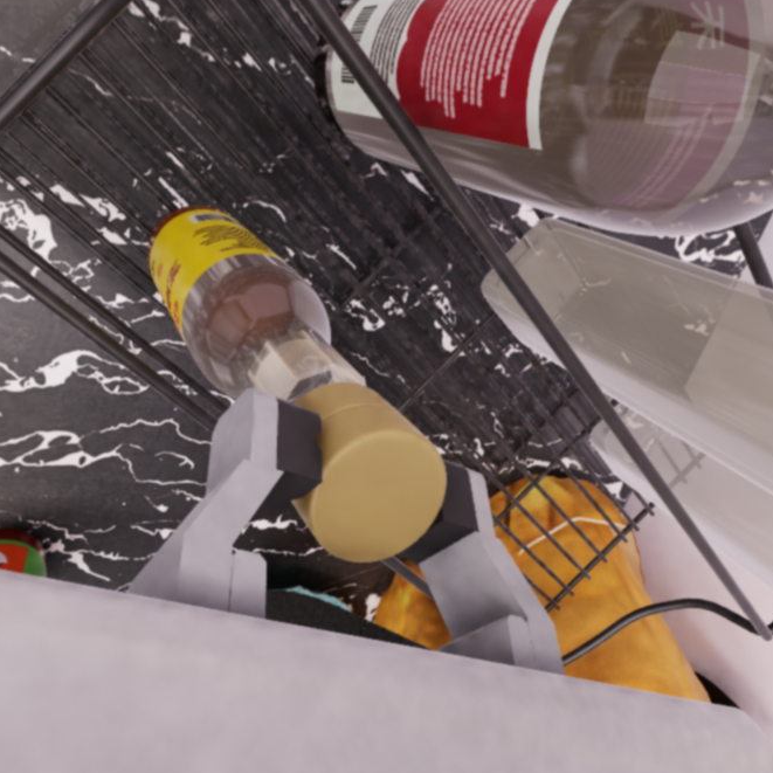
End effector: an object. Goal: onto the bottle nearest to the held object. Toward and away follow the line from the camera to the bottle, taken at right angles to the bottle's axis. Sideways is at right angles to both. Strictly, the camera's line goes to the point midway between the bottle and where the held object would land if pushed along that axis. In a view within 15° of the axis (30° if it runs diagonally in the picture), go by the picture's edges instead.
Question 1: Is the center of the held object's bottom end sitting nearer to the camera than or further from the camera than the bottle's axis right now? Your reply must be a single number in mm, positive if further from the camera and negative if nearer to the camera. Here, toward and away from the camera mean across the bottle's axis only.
3.6
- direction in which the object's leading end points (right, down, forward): [-0.39, -0.36, 0.85]
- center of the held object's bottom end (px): (334, 443)
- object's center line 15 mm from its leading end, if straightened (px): (360, 476)
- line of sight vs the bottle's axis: 33°
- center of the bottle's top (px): (323, 412)
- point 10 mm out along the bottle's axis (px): (339, 432)
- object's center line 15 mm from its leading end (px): (359, 473)
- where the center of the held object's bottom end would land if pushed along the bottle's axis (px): (323, 429)
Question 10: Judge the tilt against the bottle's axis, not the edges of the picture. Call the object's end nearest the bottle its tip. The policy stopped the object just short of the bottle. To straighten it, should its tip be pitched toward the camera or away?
Its tip should be pitched toward the camera.
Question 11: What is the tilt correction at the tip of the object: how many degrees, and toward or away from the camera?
3° toward the camera
